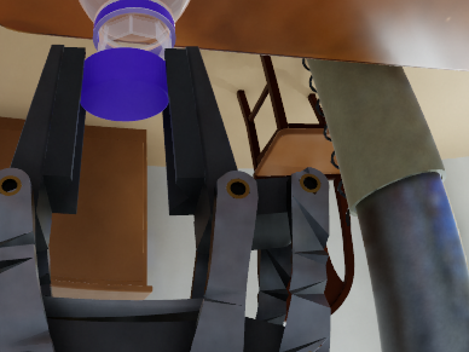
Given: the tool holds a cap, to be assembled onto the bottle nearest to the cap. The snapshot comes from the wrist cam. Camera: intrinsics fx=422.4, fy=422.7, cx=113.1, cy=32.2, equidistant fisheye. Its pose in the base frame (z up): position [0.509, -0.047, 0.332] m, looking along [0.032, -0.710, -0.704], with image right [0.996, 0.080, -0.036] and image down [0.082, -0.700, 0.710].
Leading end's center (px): (124, 73)
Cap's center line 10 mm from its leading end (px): (124, 97)
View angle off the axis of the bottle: 49 degrees
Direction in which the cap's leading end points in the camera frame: [0.02, -0.78, 0.62]
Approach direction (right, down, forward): [0.04, -0.71, 0.70]
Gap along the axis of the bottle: 4.7 mm
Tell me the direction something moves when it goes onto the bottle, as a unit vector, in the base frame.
[0.00, 0.00, -1.00]
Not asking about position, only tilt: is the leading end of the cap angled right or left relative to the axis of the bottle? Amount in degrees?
1 degree left
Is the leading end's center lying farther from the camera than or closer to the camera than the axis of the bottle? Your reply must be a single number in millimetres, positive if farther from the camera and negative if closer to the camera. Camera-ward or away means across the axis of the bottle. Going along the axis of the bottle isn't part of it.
3.6
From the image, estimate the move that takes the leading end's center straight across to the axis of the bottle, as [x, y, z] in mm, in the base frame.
[3.0, 3.9, 0.0]
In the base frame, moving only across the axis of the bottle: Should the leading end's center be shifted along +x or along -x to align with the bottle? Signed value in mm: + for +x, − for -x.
3.0
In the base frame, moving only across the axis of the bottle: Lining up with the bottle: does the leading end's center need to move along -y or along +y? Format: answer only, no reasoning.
+y
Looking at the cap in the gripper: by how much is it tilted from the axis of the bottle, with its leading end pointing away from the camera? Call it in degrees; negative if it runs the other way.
-6
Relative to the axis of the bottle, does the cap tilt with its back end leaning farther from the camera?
Yes
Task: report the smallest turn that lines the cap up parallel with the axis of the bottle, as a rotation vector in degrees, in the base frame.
[-6, -1, 0]
